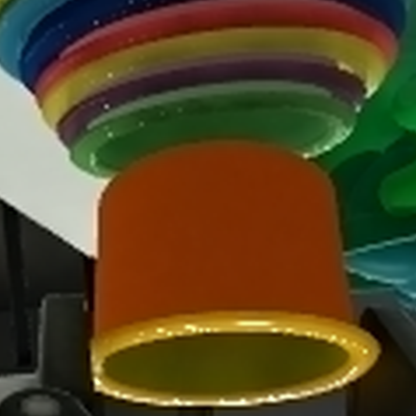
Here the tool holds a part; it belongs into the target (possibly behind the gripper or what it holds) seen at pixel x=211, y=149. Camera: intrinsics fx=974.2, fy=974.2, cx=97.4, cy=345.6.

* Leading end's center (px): [214, 191]
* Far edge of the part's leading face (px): [217, 235]
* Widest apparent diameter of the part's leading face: 223 px
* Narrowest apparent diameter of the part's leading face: 99 px
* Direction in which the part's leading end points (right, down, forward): [-0.01, -0.95, 0.30]
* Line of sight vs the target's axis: 75.4 deg
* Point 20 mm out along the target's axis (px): [221, 251]
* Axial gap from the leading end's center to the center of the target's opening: 10.8 mm
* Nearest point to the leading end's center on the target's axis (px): [216, 204]
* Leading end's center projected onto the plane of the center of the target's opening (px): [208, 132]
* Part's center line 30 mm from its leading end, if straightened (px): [231, 356]

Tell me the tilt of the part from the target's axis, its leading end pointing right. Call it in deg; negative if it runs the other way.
+2.7

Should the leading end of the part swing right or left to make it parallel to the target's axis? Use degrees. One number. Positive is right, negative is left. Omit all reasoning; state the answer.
-2.7

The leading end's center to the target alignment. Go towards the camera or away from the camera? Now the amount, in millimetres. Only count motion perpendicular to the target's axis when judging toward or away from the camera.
Can't tell exactly from this view: somewhere between 9.0 mm away and 21.0 mm away. A closer look or another angle would help.

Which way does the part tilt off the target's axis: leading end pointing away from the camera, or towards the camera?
Away
